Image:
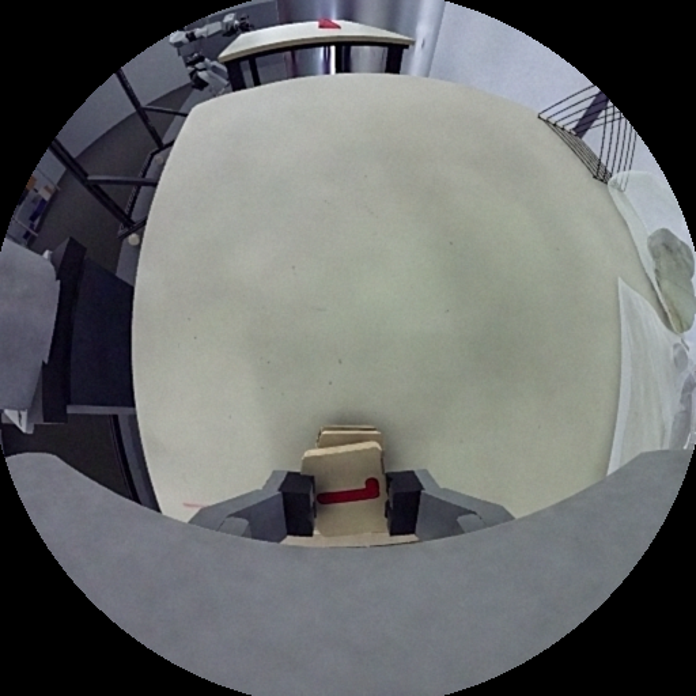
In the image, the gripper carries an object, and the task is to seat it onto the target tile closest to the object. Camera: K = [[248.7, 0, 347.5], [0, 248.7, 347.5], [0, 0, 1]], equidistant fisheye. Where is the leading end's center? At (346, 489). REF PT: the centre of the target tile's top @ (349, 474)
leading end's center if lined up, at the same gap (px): (350, 485)

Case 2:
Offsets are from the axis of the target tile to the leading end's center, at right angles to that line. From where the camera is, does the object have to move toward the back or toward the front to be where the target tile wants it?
front

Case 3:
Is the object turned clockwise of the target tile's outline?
No.

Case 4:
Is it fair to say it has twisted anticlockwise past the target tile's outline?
Yes
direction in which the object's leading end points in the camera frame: [-0.01, 0.03, 1.00]
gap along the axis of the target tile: 13.9 mm

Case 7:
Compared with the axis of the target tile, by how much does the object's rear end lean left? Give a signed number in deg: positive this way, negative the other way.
1
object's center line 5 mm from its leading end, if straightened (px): (346, 494)

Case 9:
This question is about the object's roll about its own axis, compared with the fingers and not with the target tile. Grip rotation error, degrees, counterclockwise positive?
+9°

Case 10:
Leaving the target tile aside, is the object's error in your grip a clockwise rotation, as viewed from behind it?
No
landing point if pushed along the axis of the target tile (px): (345, 478)
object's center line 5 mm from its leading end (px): (346, 496)
